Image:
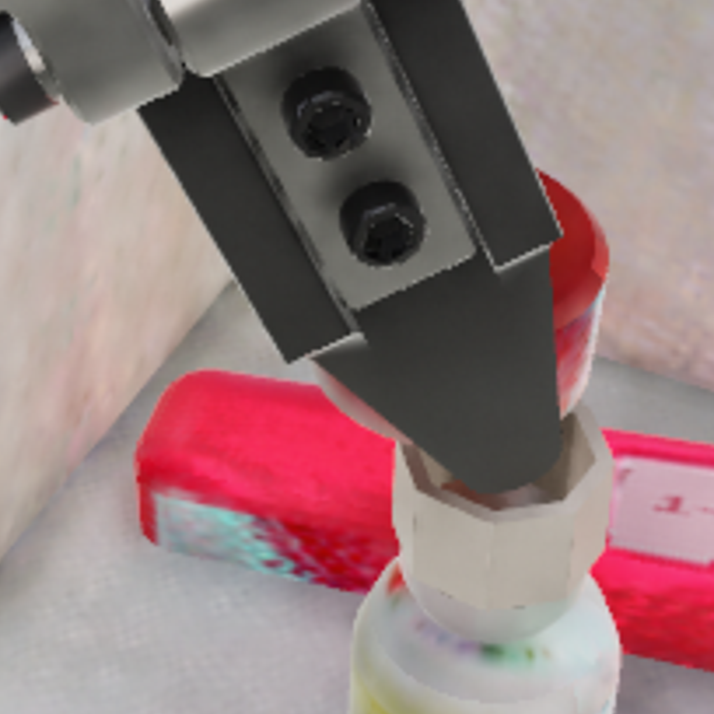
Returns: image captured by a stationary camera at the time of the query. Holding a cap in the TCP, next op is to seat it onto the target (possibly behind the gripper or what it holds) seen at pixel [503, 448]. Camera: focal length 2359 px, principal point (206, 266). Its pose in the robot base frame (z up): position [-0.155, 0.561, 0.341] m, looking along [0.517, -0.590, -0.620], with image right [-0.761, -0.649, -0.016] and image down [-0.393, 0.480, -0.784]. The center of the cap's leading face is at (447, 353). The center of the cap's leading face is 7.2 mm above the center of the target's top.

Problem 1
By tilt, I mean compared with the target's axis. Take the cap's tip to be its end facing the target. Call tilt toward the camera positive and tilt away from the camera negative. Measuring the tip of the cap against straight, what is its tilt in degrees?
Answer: -4°
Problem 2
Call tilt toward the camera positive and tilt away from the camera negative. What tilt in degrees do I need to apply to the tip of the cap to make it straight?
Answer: +4°
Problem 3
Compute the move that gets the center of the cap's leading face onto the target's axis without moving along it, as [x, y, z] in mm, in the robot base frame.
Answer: [-5.8, -0.2, 0.0]
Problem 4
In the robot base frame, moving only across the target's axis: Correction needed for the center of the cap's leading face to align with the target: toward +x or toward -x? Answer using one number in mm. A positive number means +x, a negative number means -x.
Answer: -5.8
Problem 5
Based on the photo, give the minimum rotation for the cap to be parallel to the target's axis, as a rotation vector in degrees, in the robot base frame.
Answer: [2, 4, 0]
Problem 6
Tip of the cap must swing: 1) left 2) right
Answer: 2
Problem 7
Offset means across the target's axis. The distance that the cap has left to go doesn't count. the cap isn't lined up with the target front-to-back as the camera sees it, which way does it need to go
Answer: forward, toward the camera
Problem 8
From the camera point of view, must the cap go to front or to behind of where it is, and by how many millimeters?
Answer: To front, 2.9 mm
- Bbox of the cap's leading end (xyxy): [306, 258, 589, 457]
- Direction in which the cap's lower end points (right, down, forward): [0.00, 0.74, 0.68]
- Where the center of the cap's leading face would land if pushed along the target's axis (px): (443, 419)
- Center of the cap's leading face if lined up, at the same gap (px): (509, 381)
